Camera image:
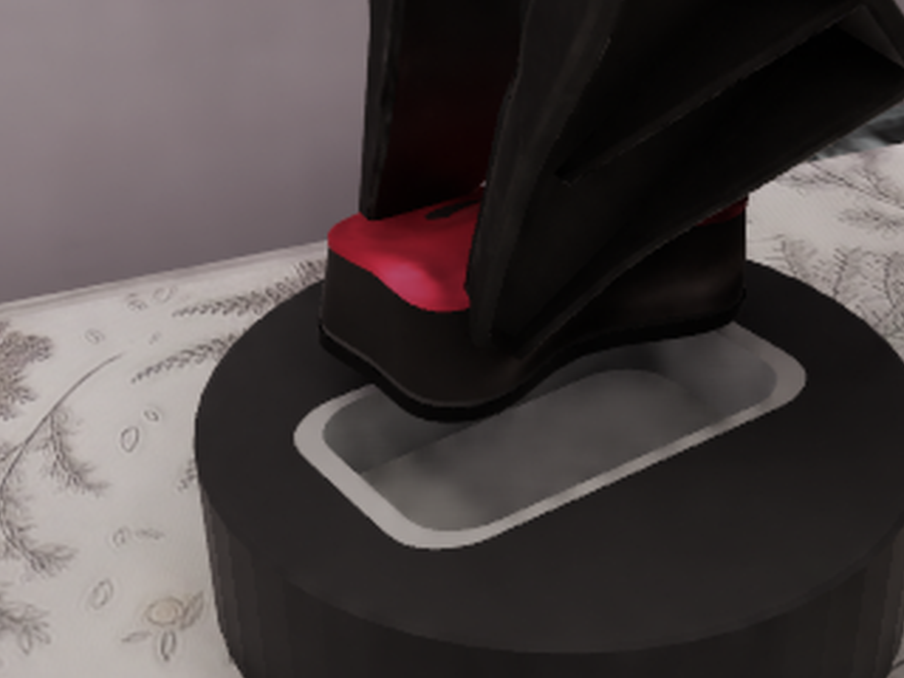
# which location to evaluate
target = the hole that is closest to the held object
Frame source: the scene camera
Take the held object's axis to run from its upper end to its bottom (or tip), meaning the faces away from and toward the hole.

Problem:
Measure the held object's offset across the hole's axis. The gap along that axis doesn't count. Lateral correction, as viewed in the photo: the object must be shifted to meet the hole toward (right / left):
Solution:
Right

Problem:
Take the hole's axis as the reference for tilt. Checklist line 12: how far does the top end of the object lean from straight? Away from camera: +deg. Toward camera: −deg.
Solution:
2°

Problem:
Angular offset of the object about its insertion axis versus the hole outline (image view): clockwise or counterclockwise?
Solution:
counterclockwise

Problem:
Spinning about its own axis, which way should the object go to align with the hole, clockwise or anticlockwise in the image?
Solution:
It should go clockwise.

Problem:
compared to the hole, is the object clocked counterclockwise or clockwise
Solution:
counterclockwise

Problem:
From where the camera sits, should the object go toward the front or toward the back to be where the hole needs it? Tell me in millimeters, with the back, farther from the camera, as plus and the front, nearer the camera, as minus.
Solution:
-13.7 mm

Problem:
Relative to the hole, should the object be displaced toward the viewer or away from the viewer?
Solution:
Toward the viewer

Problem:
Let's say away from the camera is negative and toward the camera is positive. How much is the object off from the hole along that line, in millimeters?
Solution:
-13.7 mm

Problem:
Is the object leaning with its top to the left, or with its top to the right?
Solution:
Top to the right

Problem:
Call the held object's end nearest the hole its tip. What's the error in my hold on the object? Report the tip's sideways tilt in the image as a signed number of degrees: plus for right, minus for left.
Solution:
-5°

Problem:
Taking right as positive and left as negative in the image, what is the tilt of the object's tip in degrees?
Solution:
-5°
